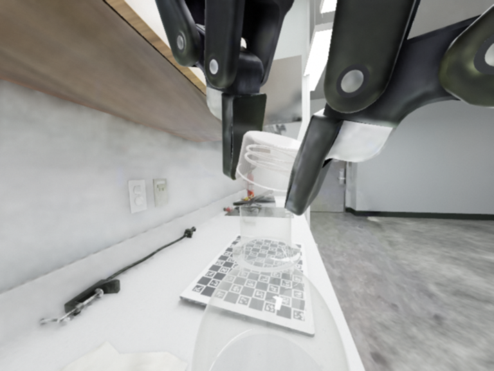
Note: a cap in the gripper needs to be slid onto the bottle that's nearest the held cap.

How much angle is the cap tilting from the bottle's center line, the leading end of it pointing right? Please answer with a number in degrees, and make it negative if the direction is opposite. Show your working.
Leading end at (267, 180)
10 mm back along its center line: (273, 160)
If it were straight, that would be at (267, 159)
The difference has a component of 6.0 px right
At about 2.22 px/mm, that's 6.0 / 2.22 = 2.7 mm
Its top leans asin(2.7 / 10) = 16° that way, so its leading end points left
Answer: -16
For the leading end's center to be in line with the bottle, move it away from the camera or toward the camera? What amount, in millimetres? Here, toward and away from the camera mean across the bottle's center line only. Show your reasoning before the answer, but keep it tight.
Leading end at (267, 180), bottle at (265, 246)
Gap along the axis ≈ 30.4 mm
Pushed straight on, it lands at (268, 243)
Its miss has a component of 2.7 px away from the camera
Scale that way ≈ 0.92 px/mm
Offset = 2.7 / 0.92 = 2.9 mm
Answer: 2.9 mm toward
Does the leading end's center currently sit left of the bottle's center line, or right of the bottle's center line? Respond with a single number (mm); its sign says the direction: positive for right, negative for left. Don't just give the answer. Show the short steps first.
Leading end at (267, 180), bottle at (265, 246)
Gap along the axis ≈ 30.4 mm
Pushed straight on, it lands at (268, 243)
Its miss has a component of 3.2 px right
Scale that way ≈ 2.11 px/mm
Offset = 3.2 / 2.11 = 1.5 mm
Answer: 1.5
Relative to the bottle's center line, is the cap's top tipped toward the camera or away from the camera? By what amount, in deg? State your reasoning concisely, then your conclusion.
If it were straight, the cap would be seen about 87° from end-on
It's seen about 67° from end-on
Its top leans 87 - 67 = 20° toward the camera, so its leading end points away from the camera
Answer: 20° toward
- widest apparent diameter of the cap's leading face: 67 px
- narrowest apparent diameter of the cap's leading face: 27 px
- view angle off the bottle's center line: 65°
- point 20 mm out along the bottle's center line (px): (264, 203)
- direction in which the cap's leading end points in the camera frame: [-0.20, 0.87, 0.45]
